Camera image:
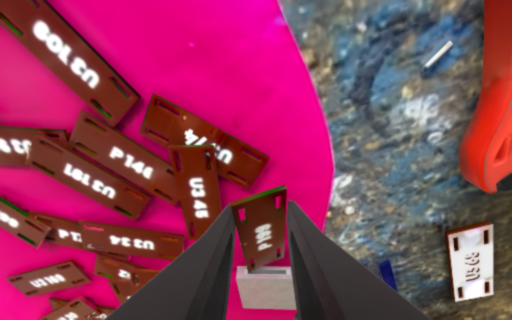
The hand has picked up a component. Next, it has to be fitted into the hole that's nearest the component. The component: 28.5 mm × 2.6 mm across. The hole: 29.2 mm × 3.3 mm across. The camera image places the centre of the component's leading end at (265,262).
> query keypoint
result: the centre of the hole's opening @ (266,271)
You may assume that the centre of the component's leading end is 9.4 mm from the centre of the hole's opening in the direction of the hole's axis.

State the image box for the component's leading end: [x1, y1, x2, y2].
[246, 254, 284, 271]
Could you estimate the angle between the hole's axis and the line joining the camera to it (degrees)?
26.6
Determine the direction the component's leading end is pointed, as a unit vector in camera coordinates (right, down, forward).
[0.07, 0.73, 0.68]
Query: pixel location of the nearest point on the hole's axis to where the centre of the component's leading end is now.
(266,265)
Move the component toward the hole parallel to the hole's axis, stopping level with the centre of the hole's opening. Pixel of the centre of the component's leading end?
(266,269)
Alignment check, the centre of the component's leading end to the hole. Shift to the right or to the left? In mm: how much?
0 mm
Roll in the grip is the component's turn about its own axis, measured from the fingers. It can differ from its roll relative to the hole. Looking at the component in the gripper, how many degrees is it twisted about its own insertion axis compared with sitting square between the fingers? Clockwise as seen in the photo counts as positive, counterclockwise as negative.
-19.8°
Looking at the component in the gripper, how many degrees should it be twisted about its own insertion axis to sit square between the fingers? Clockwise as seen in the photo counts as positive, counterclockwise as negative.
19.8°
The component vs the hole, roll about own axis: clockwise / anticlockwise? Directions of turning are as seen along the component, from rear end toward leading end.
anticlockwise
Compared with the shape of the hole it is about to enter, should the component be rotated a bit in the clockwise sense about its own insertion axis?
Yes
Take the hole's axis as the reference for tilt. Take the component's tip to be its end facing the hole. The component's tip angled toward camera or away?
away
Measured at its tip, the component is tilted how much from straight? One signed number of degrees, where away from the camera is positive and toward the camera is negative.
+7.0°
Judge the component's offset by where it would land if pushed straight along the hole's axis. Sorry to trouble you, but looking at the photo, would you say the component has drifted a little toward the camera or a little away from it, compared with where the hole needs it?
away
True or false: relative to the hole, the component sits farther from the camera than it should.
True
